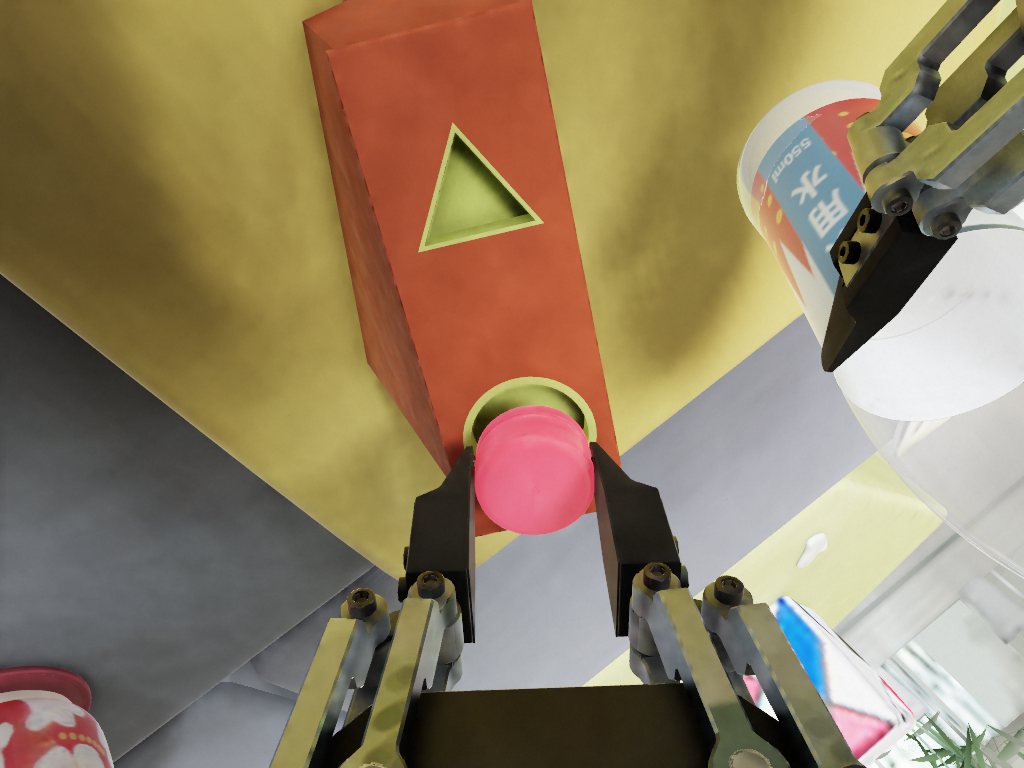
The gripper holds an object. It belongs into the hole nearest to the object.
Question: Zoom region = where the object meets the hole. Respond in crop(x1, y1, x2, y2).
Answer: crop(400, 320, 610, 530)
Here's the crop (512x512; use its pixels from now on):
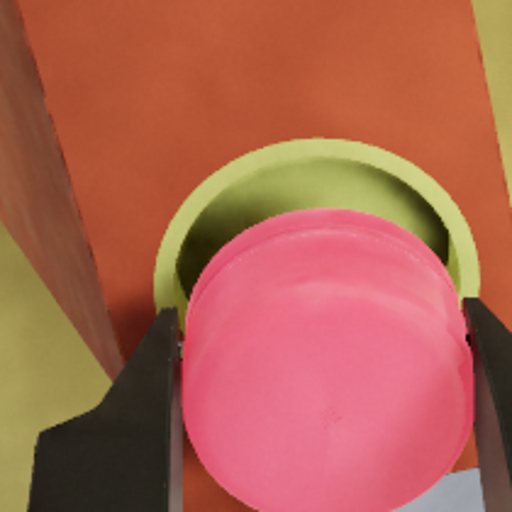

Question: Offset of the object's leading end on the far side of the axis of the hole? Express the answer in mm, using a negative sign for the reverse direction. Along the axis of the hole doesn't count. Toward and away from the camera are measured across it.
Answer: -2.2

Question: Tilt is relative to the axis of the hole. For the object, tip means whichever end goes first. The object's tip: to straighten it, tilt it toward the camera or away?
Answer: Away, by 4°.

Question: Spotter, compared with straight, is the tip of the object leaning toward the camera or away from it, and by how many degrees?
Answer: Toward the camera, 4°

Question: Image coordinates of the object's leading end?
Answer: (323, 326)

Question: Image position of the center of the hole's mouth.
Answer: (317, 288)

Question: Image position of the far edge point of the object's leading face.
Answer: (336, 437)

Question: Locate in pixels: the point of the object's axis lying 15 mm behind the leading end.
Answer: (330, 401)

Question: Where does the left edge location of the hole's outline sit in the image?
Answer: (174, 305)

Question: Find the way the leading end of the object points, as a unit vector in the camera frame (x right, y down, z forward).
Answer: [-0.03, -0.46, 0.89]

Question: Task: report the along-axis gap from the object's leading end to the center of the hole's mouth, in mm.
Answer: 13.6 mm

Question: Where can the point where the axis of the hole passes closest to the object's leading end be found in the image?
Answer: (323, 342)

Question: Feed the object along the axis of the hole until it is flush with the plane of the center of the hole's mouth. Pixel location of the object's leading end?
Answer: (316, 272)

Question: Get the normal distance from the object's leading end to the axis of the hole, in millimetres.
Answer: 2.2 mm
